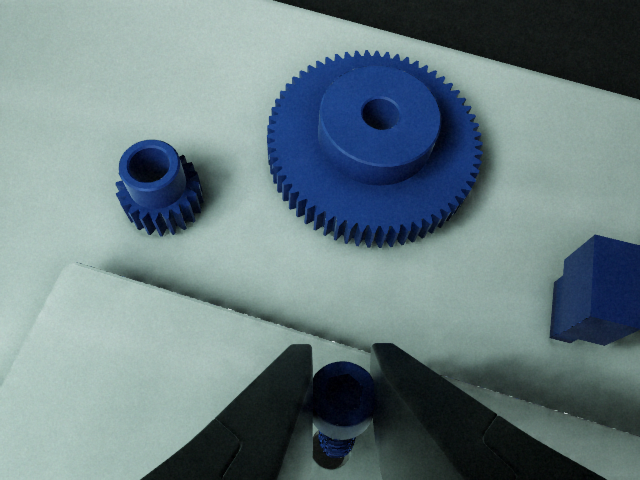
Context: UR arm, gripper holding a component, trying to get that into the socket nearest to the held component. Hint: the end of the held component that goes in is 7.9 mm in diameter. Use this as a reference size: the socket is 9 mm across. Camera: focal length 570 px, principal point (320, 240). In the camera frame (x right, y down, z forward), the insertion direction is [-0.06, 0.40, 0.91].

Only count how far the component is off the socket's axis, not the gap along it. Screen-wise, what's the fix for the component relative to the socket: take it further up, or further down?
Take it further down on the screen.
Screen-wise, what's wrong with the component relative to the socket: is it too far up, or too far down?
It's too far up on the screen.
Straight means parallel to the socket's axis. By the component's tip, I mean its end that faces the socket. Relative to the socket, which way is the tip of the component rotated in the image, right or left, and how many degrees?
Right, 2 degrees
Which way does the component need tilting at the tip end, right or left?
Left
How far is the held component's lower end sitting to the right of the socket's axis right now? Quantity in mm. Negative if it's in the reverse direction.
1
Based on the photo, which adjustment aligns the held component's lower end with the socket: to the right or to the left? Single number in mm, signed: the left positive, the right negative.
1
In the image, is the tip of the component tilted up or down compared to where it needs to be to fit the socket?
down
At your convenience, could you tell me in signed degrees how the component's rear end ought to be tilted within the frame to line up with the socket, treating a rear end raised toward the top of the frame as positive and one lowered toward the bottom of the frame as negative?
-12°
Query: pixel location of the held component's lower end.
(336, 439)
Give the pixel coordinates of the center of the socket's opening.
(331, 447)
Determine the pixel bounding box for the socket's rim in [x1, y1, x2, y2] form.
[310, 425, 351, 469]
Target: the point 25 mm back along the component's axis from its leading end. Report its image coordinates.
(342, 397)
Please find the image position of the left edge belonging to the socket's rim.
(310, 447)
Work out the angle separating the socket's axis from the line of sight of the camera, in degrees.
6°
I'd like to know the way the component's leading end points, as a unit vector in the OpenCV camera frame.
[-0.02, 0.59, 0.81]
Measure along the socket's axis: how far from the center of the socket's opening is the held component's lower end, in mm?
Hard to tell from nearly end-on: about 0 to 6 mm. A look from the side would help.
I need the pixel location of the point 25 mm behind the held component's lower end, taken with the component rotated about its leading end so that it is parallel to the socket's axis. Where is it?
(347, 428)
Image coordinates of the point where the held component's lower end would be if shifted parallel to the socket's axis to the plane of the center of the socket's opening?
(335, 440)
